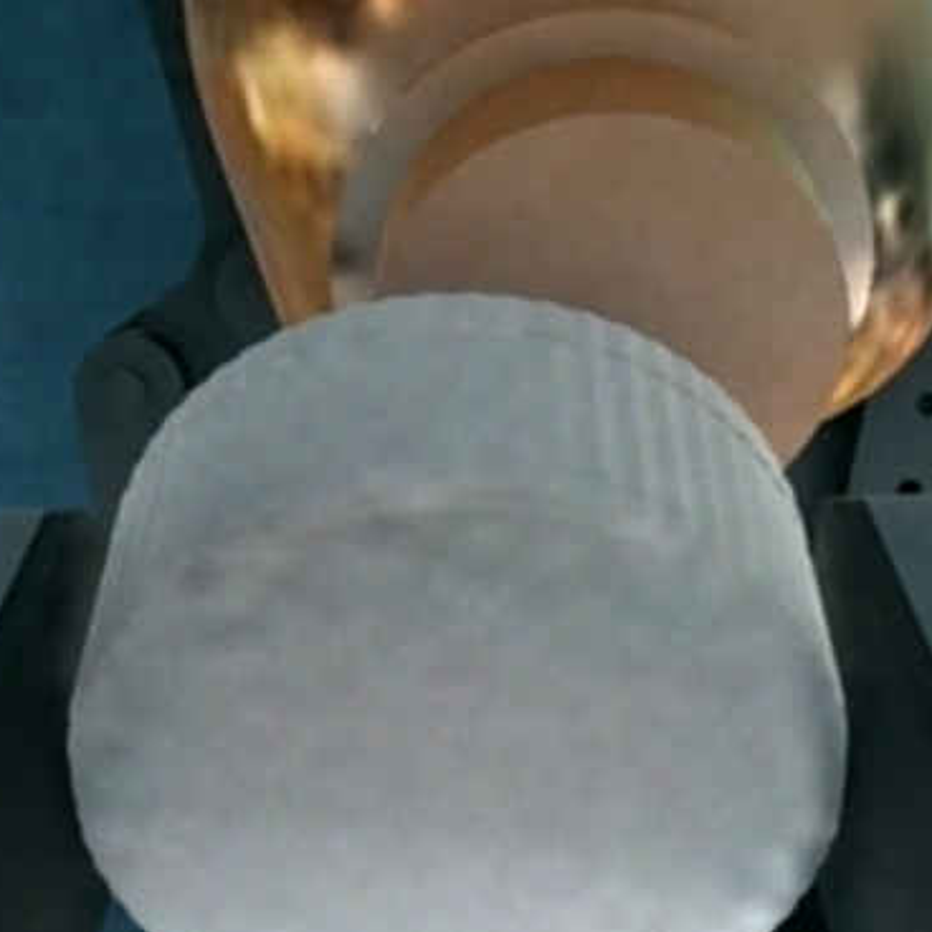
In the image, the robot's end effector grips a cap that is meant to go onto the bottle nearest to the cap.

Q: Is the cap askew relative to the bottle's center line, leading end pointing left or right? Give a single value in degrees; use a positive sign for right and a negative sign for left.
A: 0
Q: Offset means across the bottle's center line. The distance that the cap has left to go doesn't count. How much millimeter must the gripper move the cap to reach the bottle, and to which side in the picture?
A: 10 mm to the right
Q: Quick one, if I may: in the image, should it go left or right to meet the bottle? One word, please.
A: right
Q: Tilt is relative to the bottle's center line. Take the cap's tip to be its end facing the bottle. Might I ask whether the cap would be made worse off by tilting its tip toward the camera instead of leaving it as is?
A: Yes
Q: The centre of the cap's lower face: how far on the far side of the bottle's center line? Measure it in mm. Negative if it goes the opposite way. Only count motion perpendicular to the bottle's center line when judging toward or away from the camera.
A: +2
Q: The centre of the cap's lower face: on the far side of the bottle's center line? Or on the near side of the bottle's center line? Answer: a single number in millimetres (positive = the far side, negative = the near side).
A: +2
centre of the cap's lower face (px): (458, 590)
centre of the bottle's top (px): (606, 341)
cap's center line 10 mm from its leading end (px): (457, 709)
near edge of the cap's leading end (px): (431, 289)
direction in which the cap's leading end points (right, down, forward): [0.01, -0.56, 0.83]
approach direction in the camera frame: [0.01, -0.50, 0.86]
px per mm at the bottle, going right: 15.1
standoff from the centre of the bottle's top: 25 mm
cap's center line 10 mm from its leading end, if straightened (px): (457, 699)
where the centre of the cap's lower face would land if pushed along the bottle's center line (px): (460, 378)
